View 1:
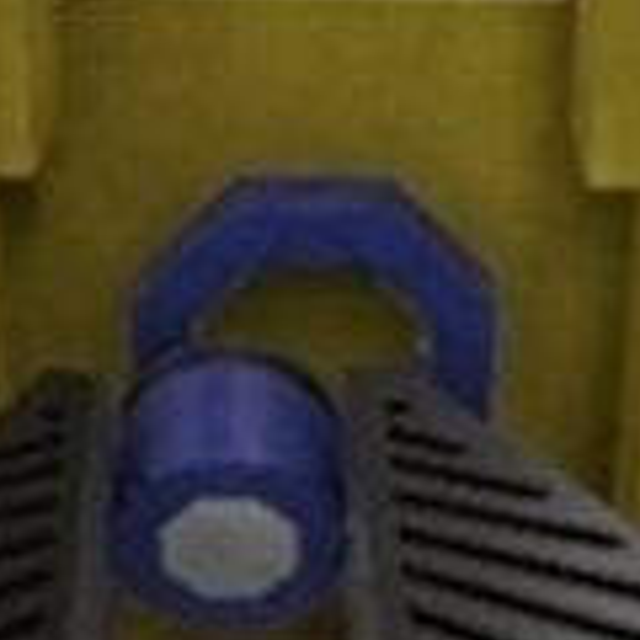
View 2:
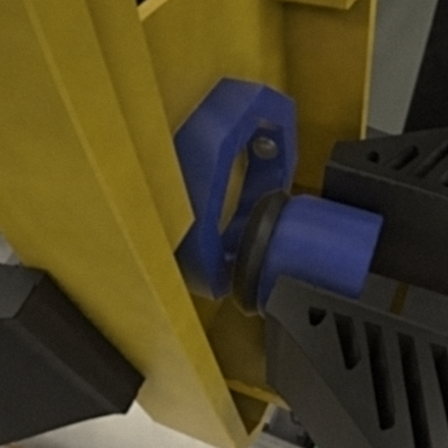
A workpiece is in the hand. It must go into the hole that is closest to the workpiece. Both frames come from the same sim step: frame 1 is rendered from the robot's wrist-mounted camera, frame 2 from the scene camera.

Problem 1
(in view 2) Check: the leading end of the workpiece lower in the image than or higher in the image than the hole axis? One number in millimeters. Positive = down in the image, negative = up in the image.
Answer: 8.9

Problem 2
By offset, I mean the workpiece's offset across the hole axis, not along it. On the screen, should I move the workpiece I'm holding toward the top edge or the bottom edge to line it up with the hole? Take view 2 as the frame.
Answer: top

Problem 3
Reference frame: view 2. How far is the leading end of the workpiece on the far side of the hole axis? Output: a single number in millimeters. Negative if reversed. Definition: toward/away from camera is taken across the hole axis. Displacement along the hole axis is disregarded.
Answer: -1.6

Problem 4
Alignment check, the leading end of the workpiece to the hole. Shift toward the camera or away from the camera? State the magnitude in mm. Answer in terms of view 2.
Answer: Away, 1.6 mm

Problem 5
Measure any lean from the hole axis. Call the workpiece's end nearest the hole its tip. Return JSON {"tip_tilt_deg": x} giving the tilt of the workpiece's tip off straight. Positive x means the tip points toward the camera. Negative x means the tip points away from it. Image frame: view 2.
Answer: {"tip_tilt_deg": 7}

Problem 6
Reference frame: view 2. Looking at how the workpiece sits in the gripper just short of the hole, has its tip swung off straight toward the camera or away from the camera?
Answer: Its tip has swung 7° toward the camera.
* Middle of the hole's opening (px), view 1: (310, 372)
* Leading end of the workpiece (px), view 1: (227, 417)
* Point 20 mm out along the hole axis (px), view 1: (304, 488)
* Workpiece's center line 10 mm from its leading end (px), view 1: (228, 482)
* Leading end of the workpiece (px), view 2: (251, 248)
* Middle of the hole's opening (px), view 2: (255, 195)
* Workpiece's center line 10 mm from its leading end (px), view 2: (308, 264)
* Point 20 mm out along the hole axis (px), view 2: (368, 225)
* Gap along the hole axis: 2.5 mm
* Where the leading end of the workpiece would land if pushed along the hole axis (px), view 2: (238, 244)
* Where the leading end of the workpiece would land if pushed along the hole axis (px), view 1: (228, 404)

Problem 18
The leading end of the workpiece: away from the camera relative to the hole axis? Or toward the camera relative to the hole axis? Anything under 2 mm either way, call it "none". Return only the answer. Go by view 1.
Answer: Away

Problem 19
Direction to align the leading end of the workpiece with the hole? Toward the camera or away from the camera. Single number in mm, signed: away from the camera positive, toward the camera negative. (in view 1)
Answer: -4.6
